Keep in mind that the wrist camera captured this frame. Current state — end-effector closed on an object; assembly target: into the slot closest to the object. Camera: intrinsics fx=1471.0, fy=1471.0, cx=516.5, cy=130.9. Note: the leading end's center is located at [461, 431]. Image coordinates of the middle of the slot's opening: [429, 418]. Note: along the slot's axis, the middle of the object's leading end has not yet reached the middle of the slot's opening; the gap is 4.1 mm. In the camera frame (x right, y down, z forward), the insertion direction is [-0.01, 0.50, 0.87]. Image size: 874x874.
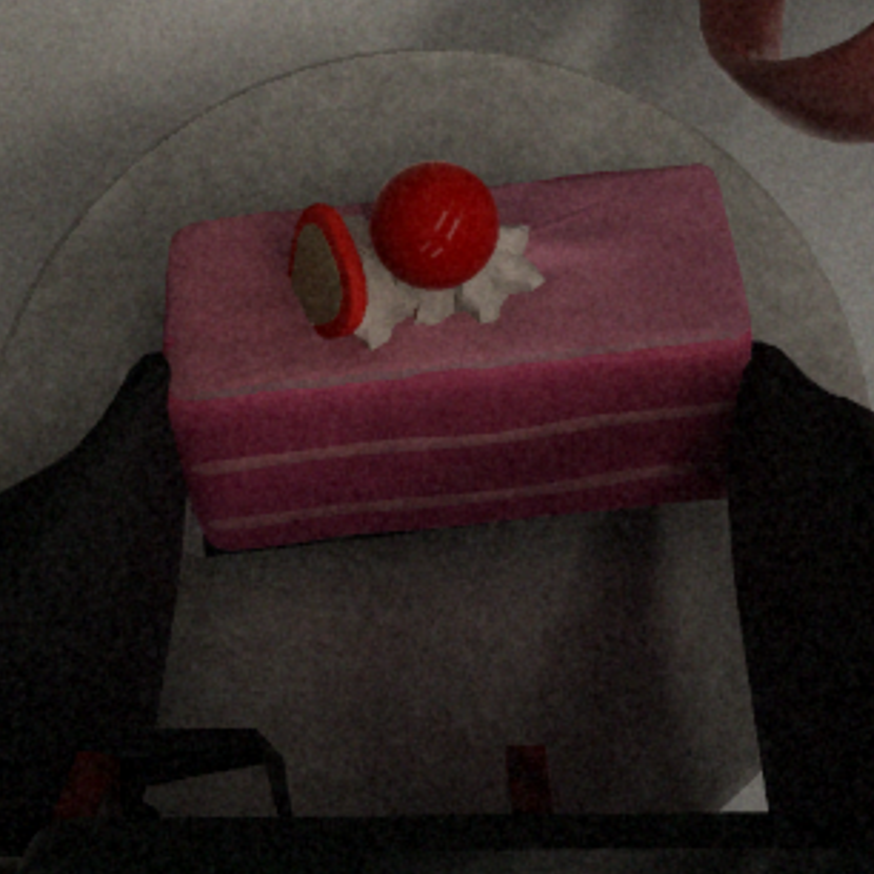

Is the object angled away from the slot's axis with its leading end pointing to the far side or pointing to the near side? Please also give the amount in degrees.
Near side, 11°
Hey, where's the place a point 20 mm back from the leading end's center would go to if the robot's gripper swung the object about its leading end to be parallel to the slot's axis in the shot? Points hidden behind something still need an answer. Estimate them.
[458, 376]
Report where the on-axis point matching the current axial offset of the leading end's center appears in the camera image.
[428, 408]
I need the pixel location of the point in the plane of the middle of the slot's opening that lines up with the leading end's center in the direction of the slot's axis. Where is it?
[462, 441]
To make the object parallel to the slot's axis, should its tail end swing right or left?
Right
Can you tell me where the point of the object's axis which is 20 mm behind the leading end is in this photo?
[449, 347]
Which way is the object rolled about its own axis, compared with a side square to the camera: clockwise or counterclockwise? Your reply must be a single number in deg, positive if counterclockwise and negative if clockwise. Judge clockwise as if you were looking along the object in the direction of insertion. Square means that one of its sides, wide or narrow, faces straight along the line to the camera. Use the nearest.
-2
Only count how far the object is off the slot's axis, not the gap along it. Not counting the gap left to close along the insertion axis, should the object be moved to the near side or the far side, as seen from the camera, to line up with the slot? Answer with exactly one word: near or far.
far
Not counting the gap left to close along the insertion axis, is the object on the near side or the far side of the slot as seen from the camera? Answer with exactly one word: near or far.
near
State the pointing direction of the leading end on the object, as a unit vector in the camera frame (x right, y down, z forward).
[0.04, 0.65, 0.76]
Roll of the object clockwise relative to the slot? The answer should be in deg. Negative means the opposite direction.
2
